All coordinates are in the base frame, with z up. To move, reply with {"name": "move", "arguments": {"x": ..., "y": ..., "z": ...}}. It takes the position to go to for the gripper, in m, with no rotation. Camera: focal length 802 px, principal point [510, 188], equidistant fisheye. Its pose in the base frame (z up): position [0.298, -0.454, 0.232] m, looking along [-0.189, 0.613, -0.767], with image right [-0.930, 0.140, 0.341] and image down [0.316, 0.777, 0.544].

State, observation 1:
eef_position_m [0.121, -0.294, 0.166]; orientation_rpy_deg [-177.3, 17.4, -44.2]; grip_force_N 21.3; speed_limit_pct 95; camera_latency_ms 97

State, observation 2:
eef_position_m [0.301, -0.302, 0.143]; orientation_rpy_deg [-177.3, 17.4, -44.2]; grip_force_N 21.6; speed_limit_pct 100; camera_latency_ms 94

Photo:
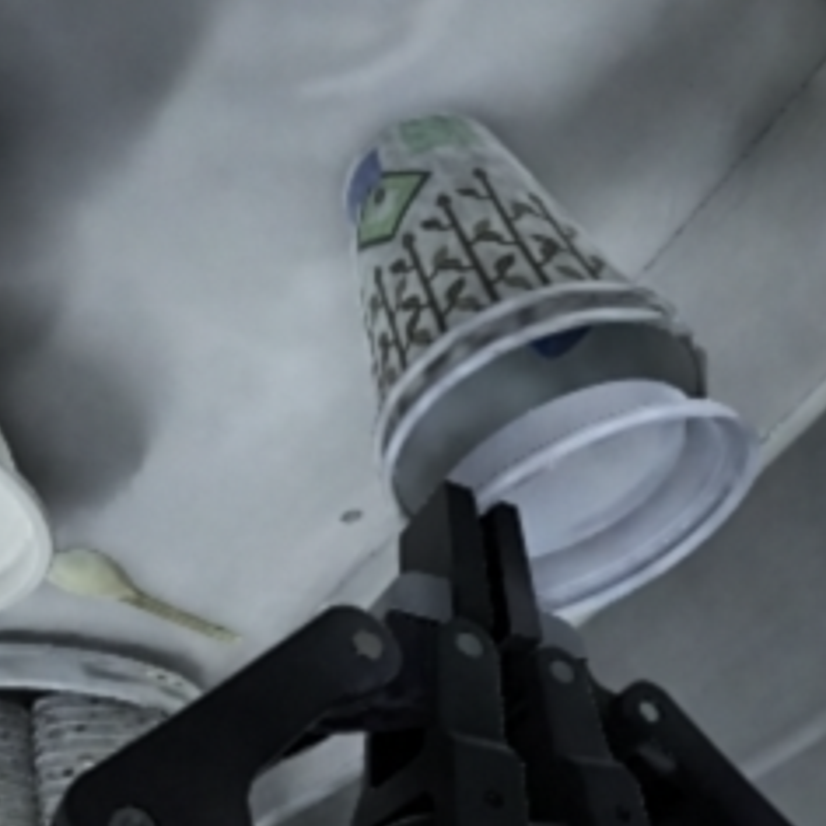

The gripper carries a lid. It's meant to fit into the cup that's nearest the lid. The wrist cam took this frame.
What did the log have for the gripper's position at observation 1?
[0.121, -0.294, 0.166]
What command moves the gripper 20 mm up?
{"name": "move", "arguments": {"x": 0.301, "y": -0.302, "z": 0.163}}
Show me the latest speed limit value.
100%
